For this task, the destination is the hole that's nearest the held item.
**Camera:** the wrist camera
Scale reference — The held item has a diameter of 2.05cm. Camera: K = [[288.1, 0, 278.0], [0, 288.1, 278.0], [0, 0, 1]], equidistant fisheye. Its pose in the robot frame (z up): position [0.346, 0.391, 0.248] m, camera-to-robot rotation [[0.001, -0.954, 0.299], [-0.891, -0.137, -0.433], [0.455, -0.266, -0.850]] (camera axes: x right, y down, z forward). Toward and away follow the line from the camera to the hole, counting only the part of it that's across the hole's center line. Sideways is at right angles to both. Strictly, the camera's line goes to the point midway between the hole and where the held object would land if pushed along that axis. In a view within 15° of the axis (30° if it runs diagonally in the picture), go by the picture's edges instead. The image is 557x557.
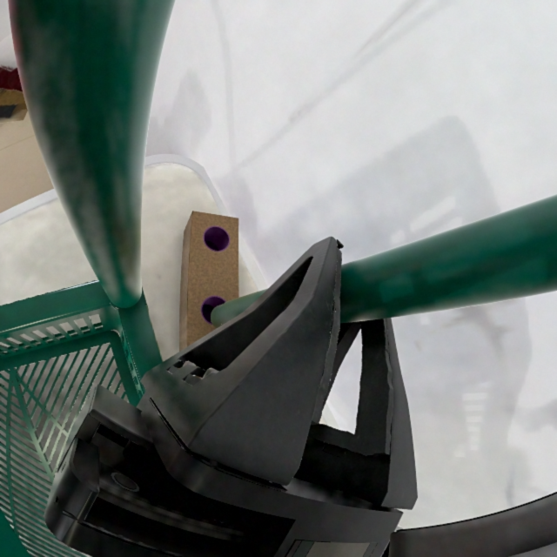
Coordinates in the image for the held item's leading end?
[222, 317]

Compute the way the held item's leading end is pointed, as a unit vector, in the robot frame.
[0.07, 0.08, -0.99]

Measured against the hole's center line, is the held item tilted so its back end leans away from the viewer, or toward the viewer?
away

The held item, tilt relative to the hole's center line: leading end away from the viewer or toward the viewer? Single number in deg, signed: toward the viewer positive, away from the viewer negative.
2

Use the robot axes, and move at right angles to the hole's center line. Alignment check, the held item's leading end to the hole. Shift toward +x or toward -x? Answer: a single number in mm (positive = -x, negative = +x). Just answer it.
-7.9

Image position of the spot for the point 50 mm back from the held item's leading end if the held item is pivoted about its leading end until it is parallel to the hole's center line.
[247, 304]

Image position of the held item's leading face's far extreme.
[232, 311]

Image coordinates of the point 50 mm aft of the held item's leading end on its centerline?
[254, 311]

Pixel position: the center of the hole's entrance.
[215, 310]

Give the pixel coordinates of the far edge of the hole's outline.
[226, 304]

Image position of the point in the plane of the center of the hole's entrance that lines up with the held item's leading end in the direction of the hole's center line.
[216, 320]

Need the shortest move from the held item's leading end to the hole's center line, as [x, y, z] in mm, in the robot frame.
[7.9, 1.4, 0.0]

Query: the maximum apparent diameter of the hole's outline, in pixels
28 px

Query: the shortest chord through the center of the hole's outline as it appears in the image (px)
26 px

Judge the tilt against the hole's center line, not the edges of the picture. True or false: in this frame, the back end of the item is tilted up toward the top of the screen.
False
